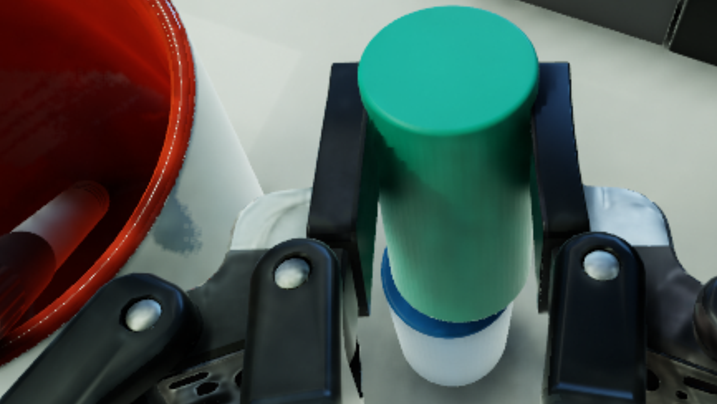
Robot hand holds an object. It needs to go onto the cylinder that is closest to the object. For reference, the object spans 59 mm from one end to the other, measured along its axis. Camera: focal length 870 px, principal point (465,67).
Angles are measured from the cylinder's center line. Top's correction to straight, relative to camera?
14.9° toward the camera.

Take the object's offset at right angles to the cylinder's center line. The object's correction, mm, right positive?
-3 mm
